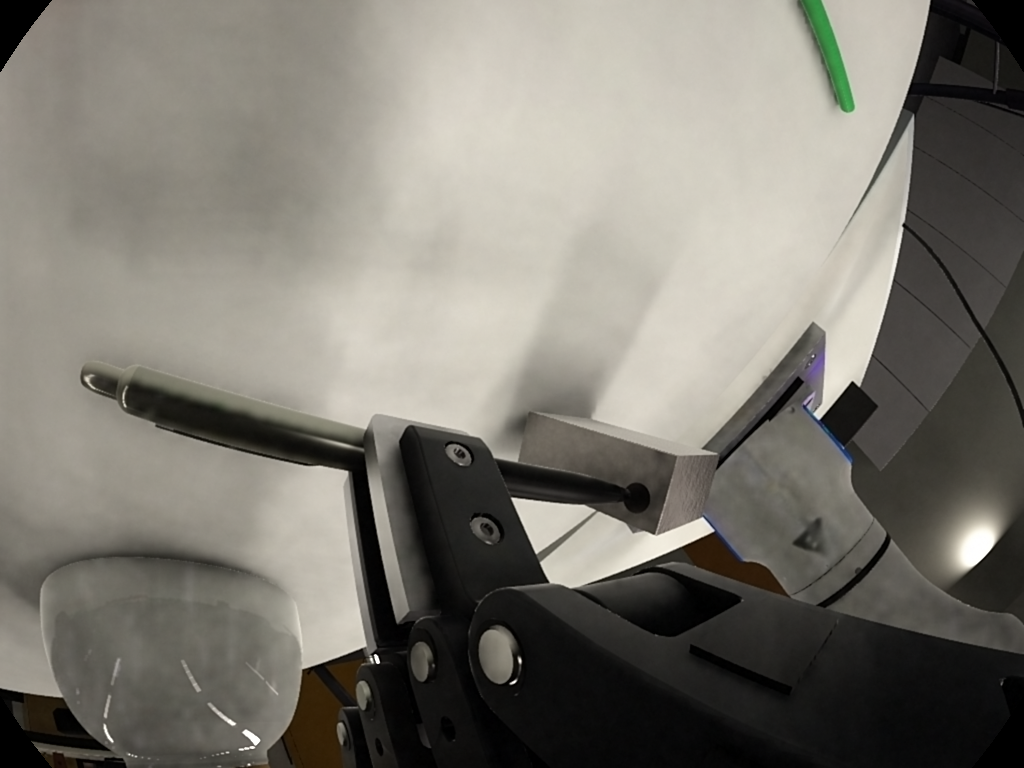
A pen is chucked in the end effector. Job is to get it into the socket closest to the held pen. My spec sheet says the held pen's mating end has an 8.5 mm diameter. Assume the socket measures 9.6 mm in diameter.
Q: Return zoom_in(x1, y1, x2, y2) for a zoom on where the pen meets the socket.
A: zoom_in(550, 450, 670, 570)
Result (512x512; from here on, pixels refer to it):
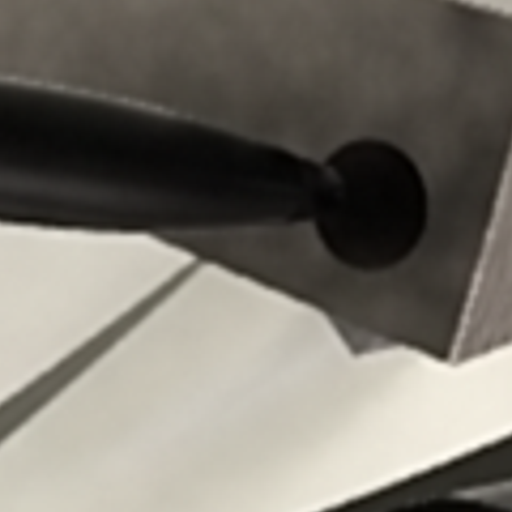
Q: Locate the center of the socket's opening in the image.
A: (368, 205)
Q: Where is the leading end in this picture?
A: (326, 193)
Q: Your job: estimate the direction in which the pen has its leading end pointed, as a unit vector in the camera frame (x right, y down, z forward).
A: [0.80, 0.26, 0.54]
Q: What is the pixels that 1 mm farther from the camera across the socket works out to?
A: 12.2
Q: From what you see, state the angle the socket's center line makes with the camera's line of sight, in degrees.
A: 29°
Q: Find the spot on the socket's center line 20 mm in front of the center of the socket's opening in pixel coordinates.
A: (212, 232)
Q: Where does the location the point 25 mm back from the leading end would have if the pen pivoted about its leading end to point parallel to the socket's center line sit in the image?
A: (113, 225)
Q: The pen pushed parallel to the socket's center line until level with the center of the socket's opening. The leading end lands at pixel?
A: (344, 190)
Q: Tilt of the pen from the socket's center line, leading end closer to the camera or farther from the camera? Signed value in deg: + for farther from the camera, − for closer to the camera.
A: -7
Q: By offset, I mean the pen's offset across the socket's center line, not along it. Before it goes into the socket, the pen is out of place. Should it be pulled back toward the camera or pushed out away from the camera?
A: Pulled back
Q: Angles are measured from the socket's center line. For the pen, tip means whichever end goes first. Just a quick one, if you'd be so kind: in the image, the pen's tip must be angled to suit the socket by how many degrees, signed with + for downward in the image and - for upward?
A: -10°
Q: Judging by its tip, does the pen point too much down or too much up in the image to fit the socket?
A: down
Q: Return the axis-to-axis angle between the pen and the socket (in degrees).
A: 12°
